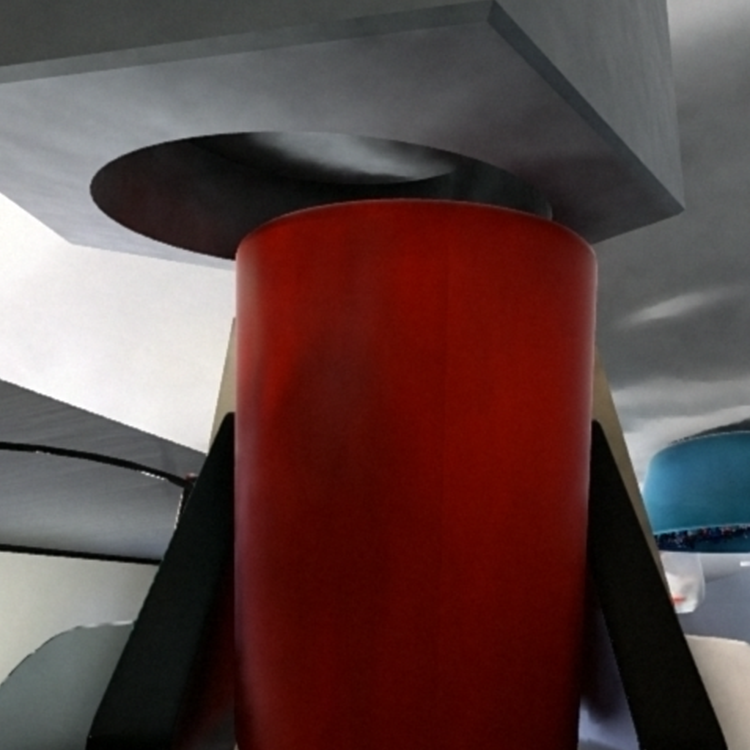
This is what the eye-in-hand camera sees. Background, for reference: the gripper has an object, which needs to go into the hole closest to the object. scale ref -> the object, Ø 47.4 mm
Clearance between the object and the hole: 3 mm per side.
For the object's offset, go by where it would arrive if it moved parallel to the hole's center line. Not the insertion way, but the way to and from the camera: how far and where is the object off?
5.4 mm too far from the camera
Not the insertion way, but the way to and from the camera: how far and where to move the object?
5.4 mm closer to the camera
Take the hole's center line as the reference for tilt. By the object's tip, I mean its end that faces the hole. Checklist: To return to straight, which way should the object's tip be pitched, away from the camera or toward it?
The tip should be pitched 4° toward the camera.
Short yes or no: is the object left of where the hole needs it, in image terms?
No
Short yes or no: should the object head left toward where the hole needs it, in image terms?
Yes
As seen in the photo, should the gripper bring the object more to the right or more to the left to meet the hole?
It should bring it more to the left.
